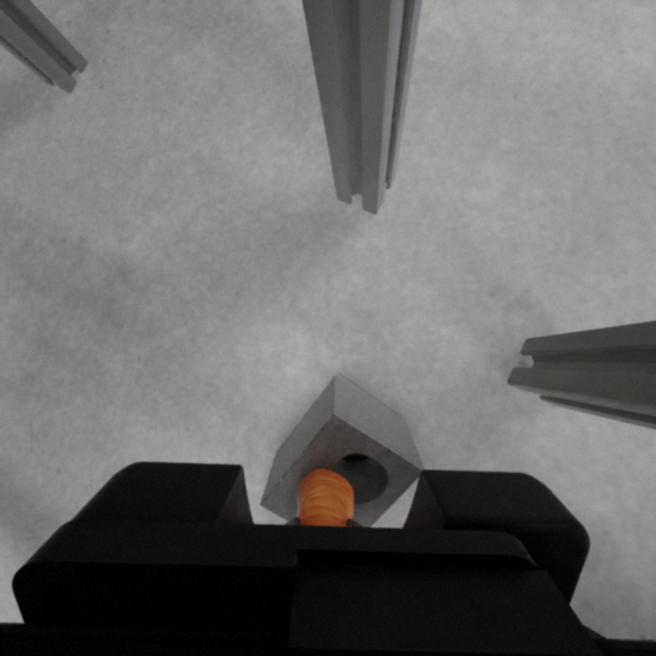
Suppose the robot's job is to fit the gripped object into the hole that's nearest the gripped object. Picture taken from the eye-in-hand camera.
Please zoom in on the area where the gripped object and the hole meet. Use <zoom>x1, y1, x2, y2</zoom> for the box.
<zoom>210, 380, 440, 610</zoom>
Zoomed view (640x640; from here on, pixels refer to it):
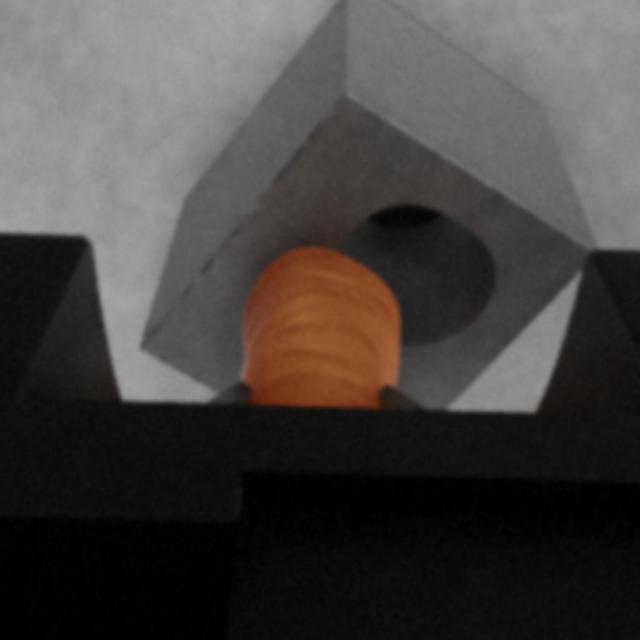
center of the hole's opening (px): x=409, y=277
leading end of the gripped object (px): x=318, y=314
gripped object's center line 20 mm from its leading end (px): x=314, y=398
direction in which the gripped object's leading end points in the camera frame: [0.02, -0.18, 0.98]
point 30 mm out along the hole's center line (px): x=421, y=419
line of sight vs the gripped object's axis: 40°

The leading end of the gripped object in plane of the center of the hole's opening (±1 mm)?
yes
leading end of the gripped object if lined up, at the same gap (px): x=409, y=280
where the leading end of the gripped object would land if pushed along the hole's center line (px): x=318, y=310

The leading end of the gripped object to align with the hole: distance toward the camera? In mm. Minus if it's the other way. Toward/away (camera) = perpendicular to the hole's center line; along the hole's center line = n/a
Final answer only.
8.3

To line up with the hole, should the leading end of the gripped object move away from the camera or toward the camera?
toward

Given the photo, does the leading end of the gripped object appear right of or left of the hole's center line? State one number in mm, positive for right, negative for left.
-18.1

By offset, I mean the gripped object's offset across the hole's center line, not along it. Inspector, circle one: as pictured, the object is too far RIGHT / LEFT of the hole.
Left

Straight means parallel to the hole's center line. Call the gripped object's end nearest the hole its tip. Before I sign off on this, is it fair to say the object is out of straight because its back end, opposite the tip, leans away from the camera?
No

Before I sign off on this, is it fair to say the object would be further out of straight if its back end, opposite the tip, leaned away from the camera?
No
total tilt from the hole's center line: 5°
